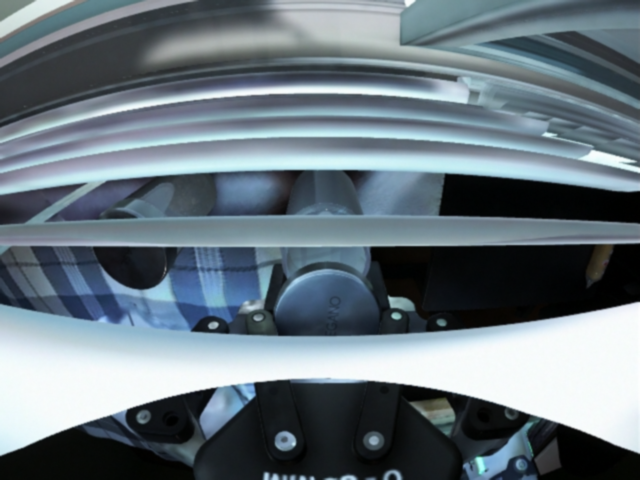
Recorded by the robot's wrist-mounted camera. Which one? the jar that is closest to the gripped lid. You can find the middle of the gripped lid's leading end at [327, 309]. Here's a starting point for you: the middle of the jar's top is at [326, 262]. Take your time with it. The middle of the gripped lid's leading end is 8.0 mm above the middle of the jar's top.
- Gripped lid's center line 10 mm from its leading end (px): [327, 319]
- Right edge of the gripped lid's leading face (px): [377, 306]
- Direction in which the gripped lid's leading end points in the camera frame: [0.00, -0.21, 0.98]
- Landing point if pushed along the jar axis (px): [326, 298]
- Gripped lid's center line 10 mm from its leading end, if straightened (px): [327, 324]
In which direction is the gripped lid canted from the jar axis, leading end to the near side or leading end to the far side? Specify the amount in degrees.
Far side, 15°
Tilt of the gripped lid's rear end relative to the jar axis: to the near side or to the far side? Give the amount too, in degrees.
Near side, 15°
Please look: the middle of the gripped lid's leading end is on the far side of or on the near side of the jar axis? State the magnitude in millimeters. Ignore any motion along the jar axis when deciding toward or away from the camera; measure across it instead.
Far side, 19.5 mm
